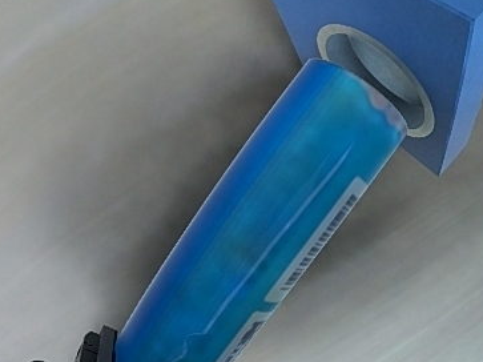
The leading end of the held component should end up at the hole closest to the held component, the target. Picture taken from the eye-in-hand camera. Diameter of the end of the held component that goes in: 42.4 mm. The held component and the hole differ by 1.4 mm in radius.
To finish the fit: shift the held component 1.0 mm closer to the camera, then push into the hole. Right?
Not yet. That move goes the wrong way. Tilt the held component's tail end 7° left and 8° closer to the camera, pivoting on its leading end. Shift the held component 1.0 mm farther from the camera. Then slide it straight in.

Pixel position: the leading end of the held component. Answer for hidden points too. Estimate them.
(359, 94)

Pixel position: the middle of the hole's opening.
(373, 83)

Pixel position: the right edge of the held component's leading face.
(406, 132)

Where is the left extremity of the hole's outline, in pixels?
(326, 40)

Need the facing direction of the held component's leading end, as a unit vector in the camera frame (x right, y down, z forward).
[0.58, -0.77, -0.27]

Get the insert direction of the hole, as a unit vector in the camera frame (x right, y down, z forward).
[0.68, -0.72, -0.12]

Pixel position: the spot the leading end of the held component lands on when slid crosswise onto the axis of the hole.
(359, 96)

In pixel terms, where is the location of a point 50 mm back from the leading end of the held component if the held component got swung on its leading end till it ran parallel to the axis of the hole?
(260, 197)

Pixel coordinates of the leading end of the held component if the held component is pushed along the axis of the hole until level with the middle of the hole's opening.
(372, 81)
